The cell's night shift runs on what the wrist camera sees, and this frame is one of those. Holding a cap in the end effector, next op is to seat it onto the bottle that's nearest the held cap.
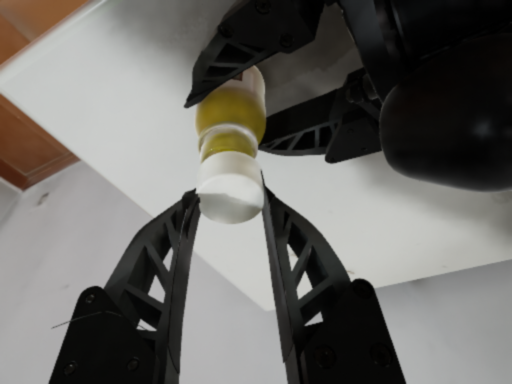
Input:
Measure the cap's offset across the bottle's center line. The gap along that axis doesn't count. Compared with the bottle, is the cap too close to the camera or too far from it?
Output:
Too close
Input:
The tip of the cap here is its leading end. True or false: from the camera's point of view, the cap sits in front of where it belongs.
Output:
True
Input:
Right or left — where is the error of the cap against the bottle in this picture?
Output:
Right
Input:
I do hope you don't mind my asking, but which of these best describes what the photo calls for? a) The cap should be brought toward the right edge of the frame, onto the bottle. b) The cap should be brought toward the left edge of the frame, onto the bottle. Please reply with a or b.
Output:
b
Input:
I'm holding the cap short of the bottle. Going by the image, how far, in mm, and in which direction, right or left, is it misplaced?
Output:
2.1 mm, right
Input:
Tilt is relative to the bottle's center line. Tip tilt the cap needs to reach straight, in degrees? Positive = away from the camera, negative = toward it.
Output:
-5°
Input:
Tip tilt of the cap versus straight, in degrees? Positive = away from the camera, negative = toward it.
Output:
+5°
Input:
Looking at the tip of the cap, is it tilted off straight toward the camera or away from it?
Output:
Away
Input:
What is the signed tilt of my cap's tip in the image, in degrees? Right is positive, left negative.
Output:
-3°
